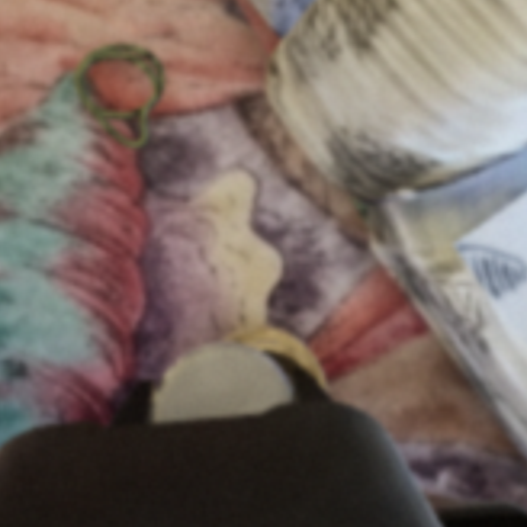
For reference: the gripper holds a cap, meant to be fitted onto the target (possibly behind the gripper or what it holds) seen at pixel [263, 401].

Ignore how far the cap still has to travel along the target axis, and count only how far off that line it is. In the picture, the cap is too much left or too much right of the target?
Too much left
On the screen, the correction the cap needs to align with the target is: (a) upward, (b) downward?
(a) upward
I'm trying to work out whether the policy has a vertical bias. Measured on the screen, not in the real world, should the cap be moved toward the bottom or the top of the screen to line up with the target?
Top
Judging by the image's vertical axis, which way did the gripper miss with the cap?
Down
